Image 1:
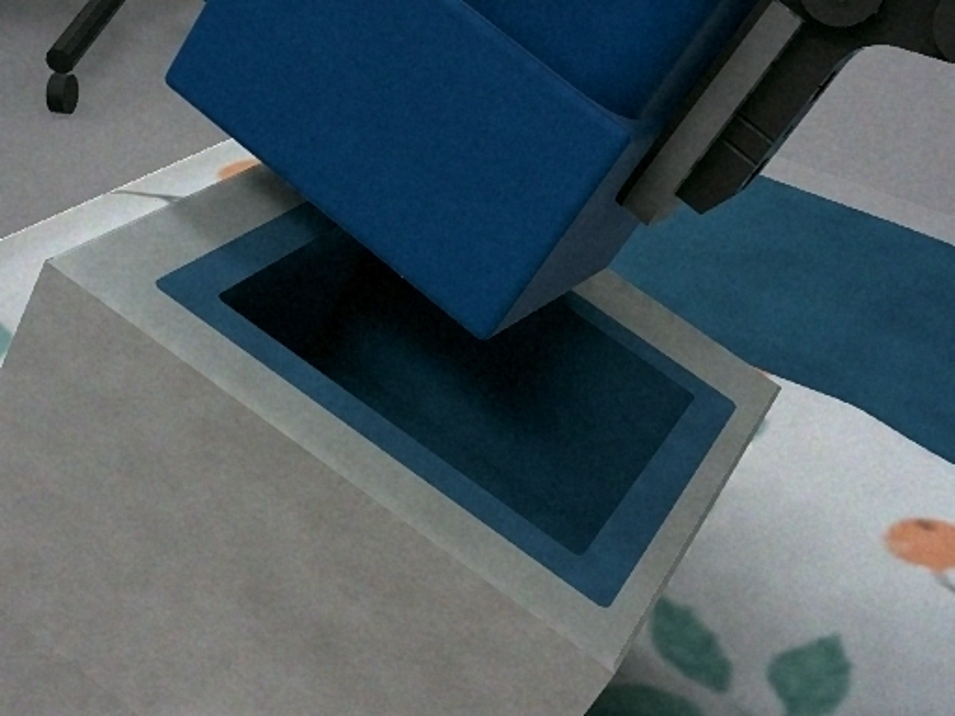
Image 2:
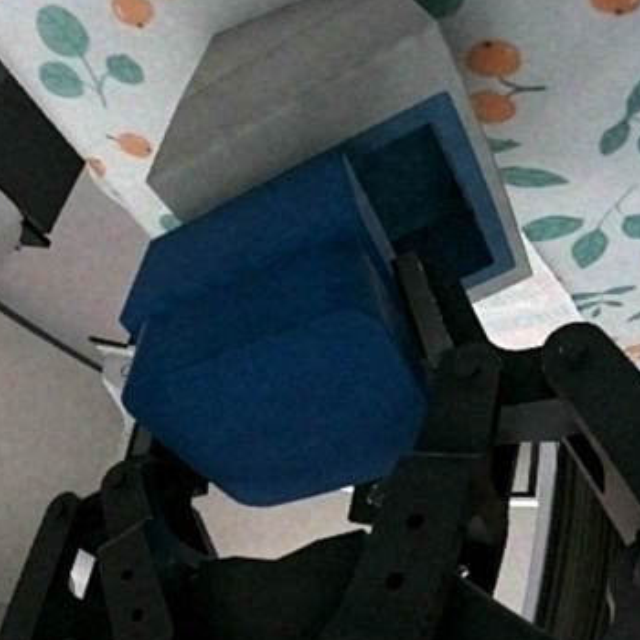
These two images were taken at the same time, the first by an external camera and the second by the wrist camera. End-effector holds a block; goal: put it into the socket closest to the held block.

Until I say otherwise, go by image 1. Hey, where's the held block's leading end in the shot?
(402, 185)

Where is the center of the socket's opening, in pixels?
(478, 351)

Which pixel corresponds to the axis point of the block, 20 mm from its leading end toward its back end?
(467, 85)

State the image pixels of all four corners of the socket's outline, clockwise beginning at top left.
(214, 296), (399, 190), (696, 396), (580, 558)

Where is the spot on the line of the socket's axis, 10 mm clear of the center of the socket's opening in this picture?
(507, 302)

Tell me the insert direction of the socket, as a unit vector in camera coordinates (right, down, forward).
[-0.45, 0.75, 0.48]

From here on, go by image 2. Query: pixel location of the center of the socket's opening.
(380, 242)

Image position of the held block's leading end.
(290, 275)

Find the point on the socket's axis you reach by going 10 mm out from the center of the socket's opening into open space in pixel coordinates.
(385, 263)

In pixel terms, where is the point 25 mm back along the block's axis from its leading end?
(292, 330)

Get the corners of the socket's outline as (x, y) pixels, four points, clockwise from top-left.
(241, 216), (434, 119), (495, 263), (337, 331)

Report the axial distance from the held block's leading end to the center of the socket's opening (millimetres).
10.8

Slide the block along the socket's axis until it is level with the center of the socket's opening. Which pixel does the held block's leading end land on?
(290, 252)

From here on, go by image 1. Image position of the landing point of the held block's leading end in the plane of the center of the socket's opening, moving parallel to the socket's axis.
(374, 236)

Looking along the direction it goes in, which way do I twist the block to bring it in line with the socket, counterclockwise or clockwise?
Twist it 3° counterclockwise.

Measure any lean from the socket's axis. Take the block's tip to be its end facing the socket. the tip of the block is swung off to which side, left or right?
left

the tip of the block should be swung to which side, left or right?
right

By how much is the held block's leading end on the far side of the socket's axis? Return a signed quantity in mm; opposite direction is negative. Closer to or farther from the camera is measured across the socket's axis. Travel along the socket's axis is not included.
+16.9

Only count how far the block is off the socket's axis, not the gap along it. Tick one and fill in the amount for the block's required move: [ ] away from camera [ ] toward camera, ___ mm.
Toward camera, 16.9 mm

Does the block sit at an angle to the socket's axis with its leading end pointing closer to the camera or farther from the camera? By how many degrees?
5 degrees closer

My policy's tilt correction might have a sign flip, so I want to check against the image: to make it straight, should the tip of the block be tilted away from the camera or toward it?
The tip should be tilted away from the camera.

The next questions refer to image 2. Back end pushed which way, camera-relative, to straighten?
Away from the camera.

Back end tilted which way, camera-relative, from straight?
Toward the camera.

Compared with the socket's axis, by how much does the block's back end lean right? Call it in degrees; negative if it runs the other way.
+1

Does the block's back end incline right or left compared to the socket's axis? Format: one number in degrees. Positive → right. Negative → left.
+1

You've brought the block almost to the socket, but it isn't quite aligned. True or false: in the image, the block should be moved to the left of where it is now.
False

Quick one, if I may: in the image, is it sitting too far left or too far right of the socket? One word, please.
left
